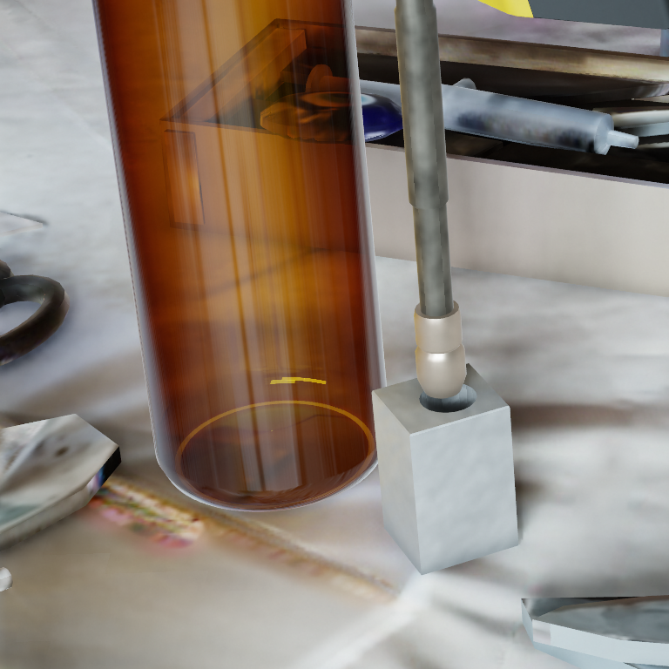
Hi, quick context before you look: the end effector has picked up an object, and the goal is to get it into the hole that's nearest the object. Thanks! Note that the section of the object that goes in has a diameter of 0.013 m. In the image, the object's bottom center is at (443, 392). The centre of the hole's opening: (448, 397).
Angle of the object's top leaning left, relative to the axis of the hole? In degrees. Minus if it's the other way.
0
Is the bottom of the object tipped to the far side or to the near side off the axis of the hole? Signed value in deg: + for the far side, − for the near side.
0
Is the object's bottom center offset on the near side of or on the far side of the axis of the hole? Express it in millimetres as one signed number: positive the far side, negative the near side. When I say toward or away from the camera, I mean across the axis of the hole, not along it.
1.5
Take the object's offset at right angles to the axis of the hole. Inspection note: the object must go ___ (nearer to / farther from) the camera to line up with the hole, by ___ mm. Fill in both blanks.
Nearer to, 1.5 mm
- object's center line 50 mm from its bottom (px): (430, 225)
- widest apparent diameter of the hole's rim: 57 px
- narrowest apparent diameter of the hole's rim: 30 px
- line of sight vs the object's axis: 59°
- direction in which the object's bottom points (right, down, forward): [0.08, 0.87, 0.49]
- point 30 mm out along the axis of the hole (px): (440, 299)
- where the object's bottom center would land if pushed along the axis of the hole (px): (443, 395)
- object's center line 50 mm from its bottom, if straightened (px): (430, 226)
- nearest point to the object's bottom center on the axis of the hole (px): (447, 394)
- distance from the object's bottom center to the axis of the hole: 1.9 mm
